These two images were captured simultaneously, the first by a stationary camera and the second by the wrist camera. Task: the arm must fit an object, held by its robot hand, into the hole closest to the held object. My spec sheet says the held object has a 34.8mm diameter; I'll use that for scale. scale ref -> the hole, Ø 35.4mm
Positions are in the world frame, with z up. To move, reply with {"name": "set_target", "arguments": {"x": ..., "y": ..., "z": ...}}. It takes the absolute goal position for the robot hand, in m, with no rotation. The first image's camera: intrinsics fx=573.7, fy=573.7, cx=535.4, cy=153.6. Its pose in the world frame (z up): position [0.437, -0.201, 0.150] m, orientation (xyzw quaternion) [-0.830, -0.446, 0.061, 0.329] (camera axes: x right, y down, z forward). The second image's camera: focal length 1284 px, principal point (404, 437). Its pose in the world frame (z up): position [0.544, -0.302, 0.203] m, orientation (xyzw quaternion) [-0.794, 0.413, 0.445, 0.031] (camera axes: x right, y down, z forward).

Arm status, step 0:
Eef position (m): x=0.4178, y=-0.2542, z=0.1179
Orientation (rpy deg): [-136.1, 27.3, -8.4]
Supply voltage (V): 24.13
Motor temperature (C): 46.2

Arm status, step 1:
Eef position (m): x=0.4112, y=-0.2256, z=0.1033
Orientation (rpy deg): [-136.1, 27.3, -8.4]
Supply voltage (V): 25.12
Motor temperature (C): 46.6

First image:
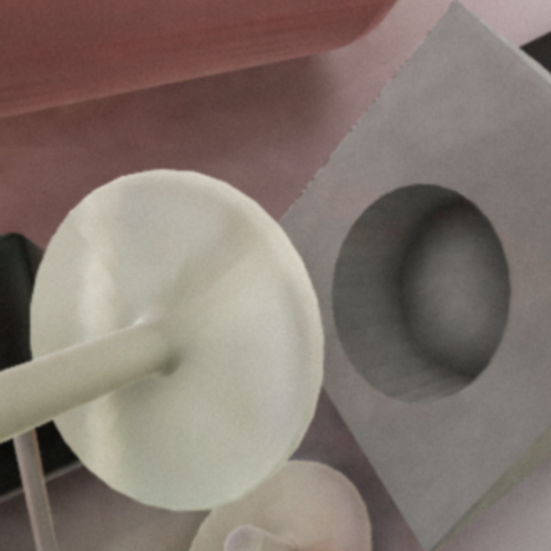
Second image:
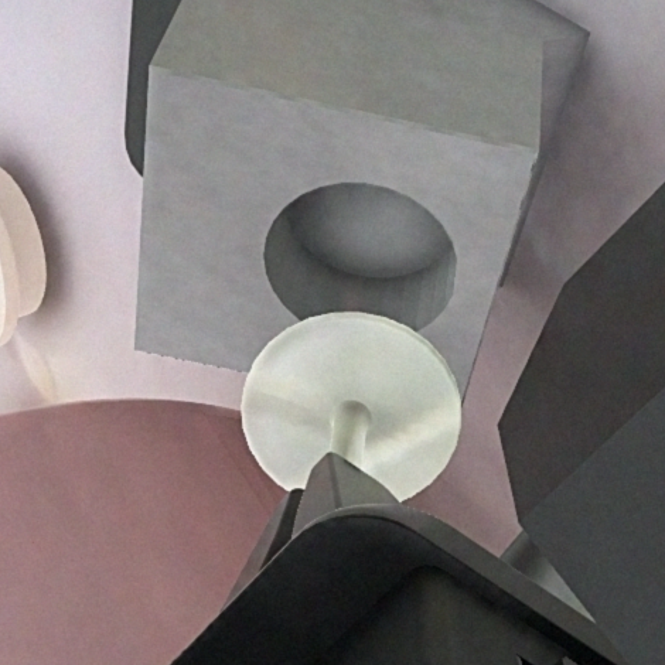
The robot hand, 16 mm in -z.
{"name": "set_target", "arguments": {"x": 0.4112, "y": -0.2256, "z": 0.0873}}
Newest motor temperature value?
46.6 C
